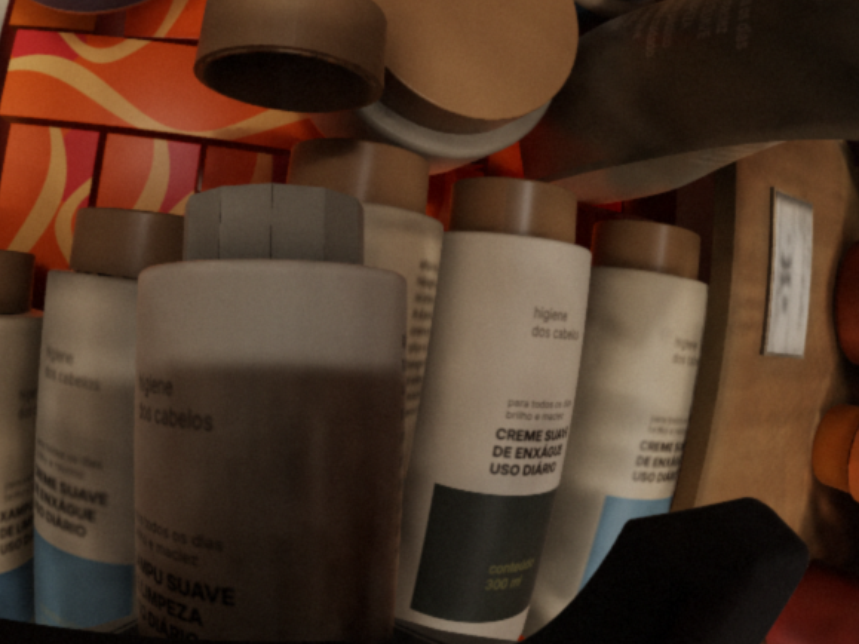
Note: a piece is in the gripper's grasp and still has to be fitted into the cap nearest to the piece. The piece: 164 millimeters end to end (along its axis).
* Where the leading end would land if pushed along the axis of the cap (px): (290, 77)
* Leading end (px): (274, 206)
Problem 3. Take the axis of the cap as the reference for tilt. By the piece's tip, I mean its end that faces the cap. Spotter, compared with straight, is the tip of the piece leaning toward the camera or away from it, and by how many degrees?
Away from the camera, 5°
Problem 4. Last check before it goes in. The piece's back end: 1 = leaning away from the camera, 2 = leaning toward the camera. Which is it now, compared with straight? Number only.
2
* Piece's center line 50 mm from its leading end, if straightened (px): (246, 429)
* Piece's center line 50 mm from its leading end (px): (269, 434)
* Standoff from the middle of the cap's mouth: 30.5 mm
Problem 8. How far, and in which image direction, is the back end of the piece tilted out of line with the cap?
6° to the right
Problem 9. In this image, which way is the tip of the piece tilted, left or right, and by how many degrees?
Left, 6 degrees
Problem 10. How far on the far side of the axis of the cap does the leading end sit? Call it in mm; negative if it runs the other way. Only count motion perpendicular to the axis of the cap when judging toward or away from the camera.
-5.9
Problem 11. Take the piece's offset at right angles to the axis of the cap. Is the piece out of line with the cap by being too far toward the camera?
Yes
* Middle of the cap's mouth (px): (287, 85)
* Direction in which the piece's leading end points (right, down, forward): [0.02, -1.00, 0.10]
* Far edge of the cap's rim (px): (284, 110)
